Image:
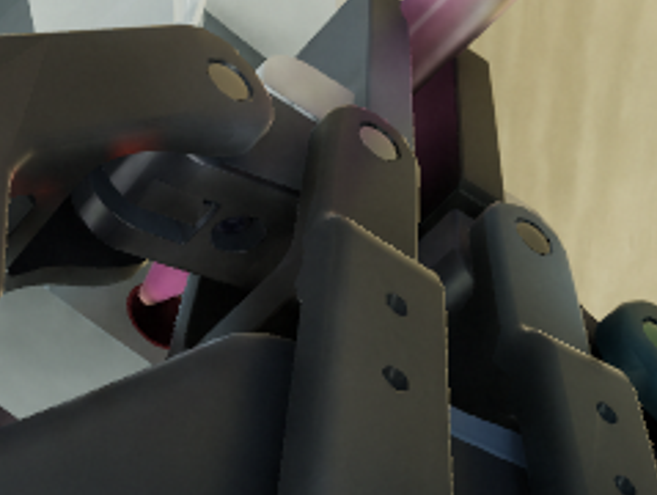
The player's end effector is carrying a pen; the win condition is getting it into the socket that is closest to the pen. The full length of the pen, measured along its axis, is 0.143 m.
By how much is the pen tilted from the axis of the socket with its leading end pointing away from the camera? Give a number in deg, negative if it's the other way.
-5
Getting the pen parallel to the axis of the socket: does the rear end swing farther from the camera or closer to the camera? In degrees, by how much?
Closer, 5°
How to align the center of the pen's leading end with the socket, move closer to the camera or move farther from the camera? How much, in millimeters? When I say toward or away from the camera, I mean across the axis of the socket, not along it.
Farther, 3.2 mm
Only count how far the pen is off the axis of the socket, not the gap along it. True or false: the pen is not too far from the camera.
True
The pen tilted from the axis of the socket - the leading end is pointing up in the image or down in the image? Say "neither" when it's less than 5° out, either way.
neither
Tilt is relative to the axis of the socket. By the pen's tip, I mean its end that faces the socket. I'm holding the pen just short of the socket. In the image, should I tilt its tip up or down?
Up
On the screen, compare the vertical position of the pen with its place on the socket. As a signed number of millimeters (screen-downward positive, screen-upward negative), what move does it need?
+4.0 mm
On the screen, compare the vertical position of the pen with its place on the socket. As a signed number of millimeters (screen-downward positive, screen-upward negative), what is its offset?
-4.0 mm
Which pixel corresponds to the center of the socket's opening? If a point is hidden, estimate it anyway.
[161, 316]
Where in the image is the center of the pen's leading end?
[145, 298]
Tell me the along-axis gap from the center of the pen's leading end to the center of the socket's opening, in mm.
3.4 mm
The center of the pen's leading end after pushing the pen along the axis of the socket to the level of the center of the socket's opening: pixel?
[135, 306]
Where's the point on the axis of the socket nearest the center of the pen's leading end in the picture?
[171, 308]
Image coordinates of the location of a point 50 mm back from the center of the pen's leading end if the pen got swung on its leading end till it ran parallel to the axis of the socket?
[318, 152]
